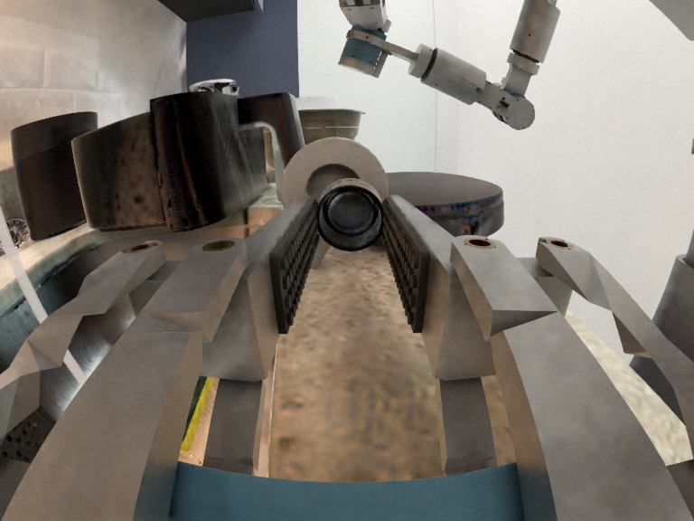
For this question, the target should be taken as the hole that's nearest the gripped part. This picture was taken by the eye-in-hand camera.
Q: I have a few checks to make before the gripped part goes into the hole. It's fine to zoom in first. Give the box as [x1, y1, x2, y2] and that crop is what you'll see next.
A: [270, 130, 420, 280]
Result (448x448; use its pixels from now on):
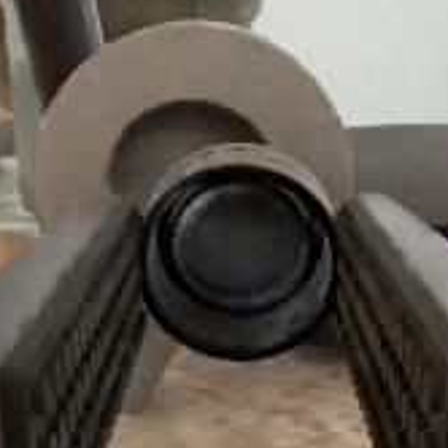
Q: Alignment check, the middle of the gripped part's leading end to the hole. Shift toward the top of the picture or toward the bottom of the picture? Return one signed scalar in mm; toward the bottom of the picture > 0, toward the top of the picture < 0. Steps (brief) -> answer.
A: Leading end at (239, 234), hole at (190, 185)
Gap along the axis ≈ 21.7 mm
Pushed straight in, it lands at (239, 202)
Its miss has a component of 16.6 px toward the bottom of the picture
Scale that way ≈ 5.53 px/mm
Offset = 16.6 / 5.53 = 3.0 mm
So: -3.0
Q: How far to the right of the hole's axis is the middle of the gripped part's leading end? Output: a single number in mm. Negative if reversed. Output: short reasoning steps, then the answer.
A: Leading end at (239, 234), hole at (190, 185)
Gap along the axis ≈ 21.7 mm
Pushed straight in, it lands at (239, 202)
Its miss has a component of 48.3 px to the right
Scale that way ≈ 5.71 px/mm
Offset = 48.3 / 5.71 = 8.5 mm
So: 8.5
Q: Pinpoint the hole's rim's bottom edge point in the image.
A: (192, 269)
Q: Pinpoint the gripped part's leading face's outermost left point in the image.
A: (143, 234)
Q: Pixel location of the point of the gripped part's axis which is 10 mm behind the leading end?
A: (239, 256)
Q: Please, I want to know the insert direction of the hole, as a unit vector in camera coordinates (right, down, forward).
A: [0.01, -0.42, 0.91]
